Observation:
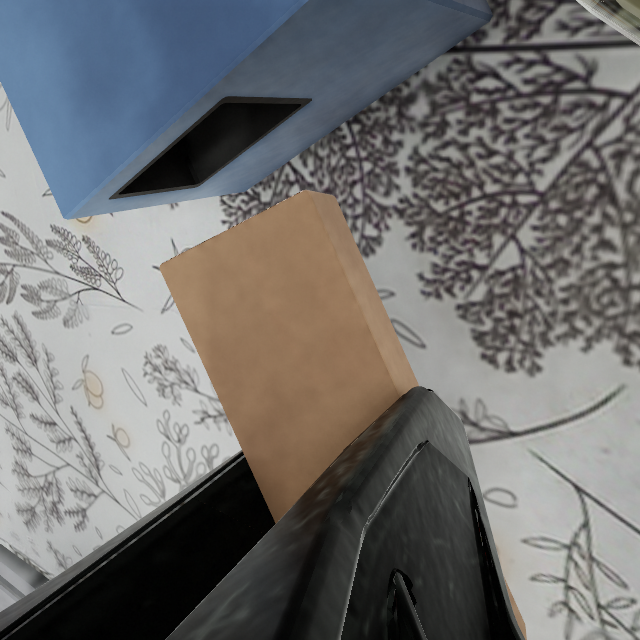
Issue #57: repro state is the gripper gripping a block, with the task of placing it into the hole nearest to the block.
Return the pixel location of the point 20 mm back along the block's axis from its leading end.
(303, 349)
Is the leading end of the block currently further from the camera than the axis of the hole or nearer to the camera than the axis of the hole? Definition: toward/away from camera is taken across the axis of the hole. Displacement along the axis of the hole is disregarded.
Nearer
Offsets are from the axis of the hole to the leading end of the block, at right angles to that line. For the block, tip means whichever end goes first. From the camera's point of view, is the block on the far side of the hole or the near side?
The near side
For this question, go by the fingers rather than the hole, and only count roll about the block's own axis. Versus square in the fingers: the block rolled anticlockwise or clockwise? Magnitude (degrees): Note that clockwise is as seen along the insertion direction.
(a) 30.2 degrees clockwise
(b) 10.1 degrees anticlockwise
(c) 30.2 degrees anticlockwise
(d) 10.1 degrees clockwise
d
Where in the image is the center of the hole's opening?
(208, 150)
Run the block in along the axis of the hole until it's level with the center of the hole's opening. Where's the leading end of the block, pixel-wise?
(201, 124)
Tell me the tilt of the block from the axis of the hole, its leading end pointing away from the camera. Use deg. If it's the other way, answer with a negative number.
-0.7
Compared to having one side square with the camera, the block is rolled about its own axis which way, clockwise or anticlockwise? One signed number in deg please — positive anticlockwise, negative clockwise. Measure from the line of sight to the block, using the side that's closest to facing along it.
20.0
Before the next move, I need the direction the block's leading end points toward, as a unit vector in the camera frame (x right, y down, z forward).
[-0.41, -0.91, -0.03]
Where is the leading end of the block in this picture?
(248, 227)
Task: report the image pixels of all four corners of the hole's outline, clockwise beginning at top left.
(117, 195), (223, 102), (303, 103), (198, 184)
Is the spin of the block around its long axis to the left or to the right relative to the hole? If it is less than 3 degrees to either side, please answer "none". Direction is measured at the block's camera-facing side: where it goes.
Right
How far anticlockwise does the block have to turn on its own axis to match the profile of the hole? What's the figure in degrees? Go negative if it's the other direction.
21.1
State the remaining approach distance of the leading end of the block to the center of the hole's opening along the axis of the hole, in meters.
0.0168 m
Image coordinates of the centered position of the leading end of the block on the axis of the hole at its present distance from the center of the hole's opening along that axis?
(250, 240)
